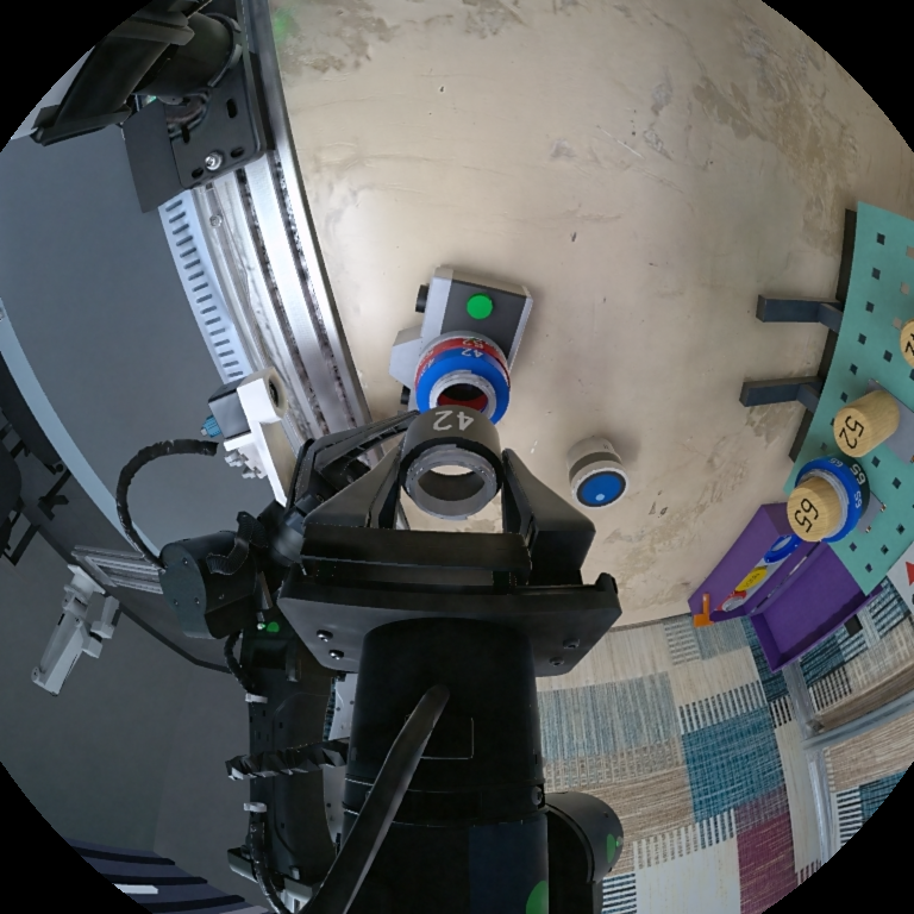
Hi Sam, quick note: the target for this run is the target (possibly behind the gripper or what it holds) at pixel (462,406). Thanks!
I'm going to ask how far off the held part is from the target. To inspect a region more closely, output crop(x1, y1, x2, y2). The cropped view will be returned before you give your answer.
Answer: crop(380, 330, 580, 530)
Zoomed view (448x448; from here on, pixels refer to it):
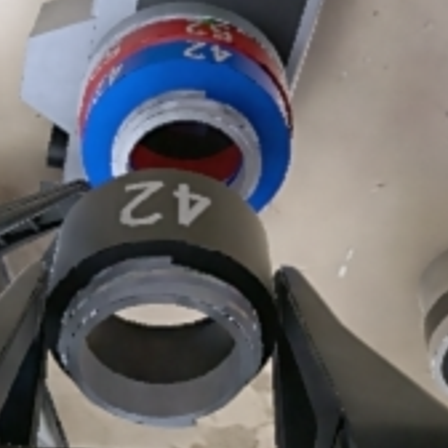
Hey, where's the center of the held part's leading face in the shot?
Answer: (162, 257)
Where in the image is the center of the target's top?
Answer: (185, 171)
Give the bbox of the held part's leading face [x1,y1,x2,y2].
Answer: [57, 167, 268, 334]
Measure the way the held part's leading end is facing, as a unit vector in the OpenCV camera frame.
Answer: [0.01, -0.65, 0.76]
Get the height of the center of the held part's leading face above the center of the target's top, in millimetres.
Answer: 41.9 mm
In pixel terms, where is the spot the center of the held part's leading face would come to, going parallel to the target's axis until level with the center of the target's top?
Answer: (167, 161)
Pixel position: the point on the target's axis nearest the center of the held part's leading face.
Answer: (183, 268)
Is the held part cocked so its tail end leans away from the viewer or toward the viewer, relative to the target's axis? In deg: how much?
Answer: 0°
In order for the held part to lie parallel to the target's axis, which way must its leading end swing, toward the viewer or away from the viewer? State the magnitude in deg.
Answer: 0°
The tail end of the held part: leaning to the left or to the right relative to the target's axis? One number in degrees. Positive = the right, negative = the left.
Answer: 1
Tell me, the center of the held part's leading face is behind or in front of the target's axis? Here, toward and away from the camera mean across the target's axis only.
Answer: In front
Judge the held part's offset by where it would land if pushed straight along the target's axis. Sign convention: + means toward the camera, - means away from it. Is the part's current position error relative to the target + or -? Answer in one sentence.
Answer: The error is +.
